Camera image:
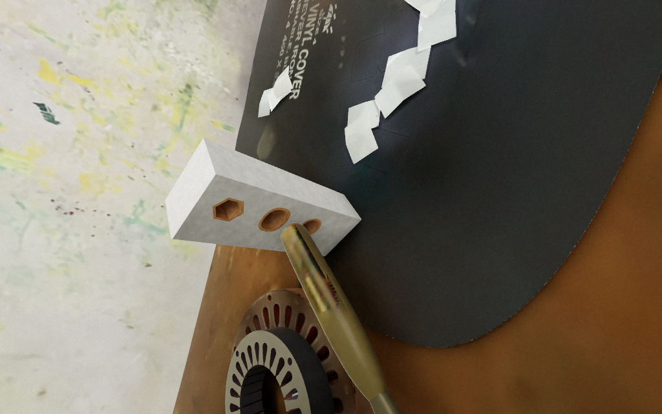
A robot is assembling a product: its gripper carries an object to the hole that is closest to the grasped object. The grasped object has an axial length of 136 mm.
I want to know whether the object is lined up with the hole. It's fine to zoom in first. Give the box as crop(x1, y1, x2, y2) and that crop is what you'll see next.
crop(200, 170, 350, 320)
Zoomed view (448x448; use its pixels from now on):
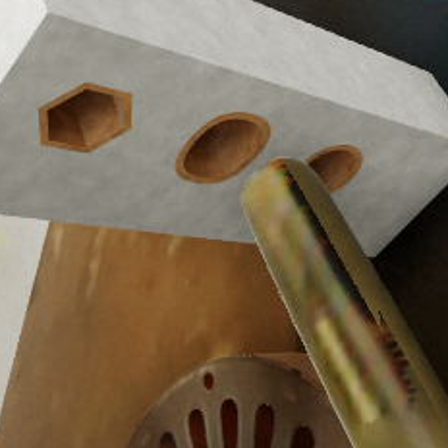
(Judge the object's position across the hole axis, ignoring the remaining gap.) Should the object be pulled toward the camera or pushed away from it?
pushed
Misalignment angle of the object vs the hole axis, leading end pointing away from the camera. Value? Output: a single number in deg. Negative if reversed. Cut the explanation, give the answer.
-0.5
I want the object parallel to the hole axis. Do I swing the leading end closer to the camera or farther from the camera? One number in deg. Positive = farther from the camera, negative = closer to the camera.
0.5
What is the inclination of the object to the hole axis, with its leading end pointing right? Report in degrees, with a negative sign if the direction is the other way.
-1.0
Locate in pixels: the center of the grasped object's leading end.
(271, 175)
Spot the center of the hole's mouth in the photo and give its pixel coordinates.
(223, 149)
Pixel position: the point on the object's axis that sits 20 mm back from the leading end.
(325, 278)
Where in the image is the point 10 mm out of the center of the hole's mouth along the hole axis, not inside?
(244, 194)
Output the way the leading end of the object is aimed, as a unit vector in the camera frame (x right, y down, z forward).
[-0.46, -0.69, 0.56]
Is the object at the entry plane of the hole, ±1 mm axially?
no
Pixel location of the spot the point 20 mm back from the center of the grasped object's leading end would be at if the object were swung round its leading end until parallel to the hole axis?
(322, 279)
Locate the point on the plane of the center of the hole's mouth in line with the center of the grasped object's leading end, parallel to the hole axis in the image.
(246, 125)
